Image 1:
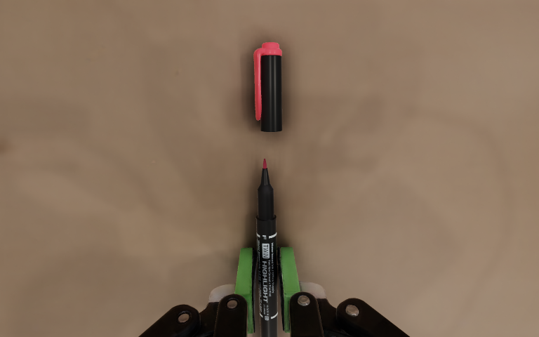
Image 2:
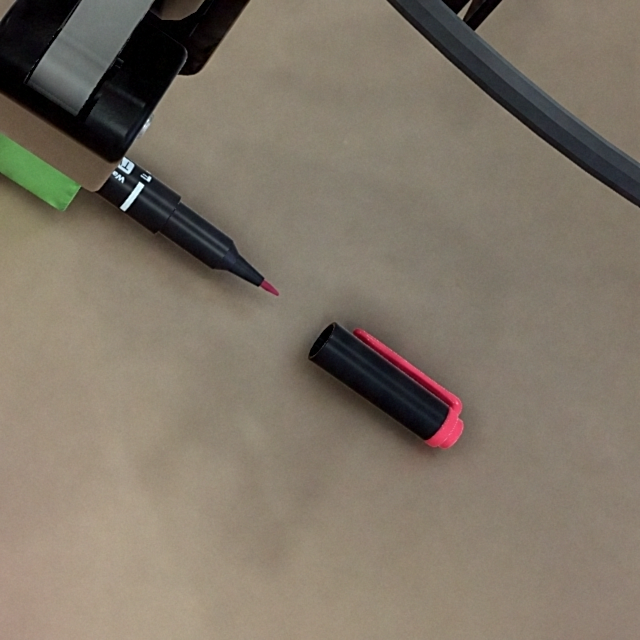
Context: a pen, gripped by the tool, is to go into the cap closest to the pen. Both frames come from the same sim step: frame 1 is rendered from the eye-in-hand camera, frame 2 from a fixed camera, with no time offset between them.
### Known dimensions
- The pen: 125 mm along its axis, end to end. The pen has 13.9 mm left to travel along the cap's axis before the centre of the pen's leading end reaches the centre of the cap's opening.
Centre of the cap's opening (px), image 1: (271, 130)
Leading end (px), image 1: (264, 158)
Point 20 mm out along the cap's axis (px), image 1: (271, 170)
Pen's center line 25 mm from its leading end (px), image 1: (265, 205)
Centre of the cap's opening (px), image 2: (321, 340)
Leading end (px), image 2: (279, 295)
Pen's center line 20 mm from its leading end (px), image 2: (209, 245)
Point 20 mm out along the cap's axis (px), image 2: (252, 290)
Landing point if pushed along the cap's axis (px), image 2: (326, 329)
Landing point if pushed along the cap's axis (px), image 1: (264, 130)
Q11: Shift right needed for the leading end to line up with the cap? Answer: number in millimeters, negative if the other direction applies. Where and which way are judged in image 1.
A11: 3.6
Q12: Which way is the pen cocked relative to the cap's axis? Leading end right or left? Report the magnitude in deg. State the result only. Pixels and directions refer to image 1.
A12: 1° left
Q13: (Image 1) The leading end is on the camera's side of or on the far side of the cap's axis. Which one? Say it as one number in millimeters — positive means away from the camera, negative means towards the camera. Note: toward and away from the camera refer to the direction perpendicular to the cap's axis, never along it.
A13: 0.1
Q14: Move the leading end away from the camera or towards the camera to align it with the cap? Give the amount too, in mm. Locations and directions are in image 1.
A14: 0.1 mm towards
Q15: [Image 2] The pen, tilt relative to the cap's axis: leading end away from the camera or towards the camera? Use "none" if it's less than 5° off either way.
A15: none
